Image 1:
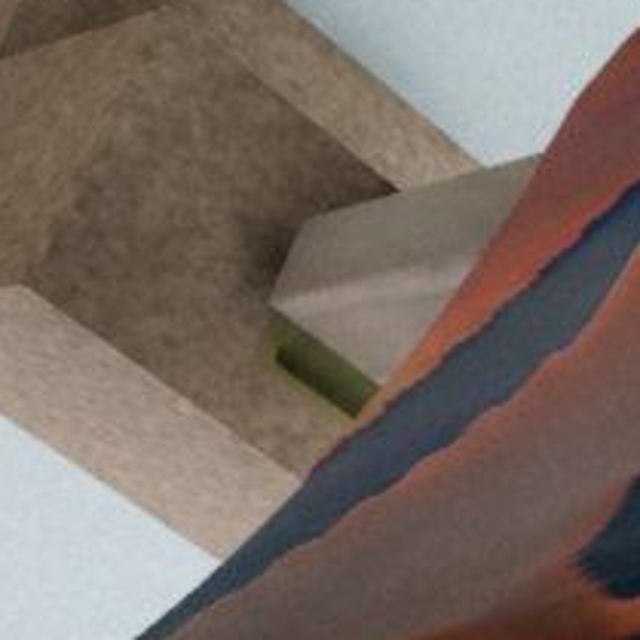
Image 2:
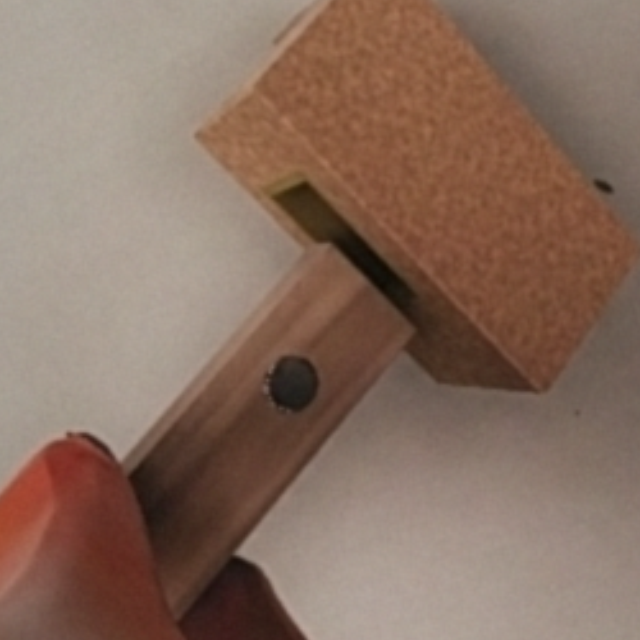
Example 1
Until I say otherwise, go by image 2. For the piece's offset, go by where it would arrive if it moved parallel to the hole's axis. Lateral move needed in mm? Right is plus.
-6 mm
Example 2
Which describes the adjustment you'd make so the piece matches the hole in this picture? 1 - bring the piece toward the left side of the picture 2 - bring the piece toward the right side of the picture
1
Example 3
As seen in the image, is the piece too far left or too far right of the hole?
Too far right
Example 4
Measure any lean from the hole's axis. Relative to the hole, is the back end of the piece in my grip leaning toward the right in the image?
No
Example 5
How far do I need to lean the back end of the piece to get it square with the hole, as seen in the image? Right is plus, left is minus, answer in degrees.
2°
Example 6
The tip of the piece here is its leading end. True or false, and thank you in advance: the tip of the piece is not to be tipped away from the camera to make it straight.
False
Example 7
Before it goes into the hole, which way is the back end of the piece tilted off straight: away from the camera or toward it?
The back end is tilted 5° away from the camera.
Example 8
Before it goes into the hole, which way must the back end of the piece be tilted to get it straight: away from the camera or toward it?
The back end must be tilted 5° toward the camera.
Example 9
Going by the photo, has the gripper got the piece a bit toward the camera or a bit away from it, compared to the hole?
A bit away from the camera, 2 mm.
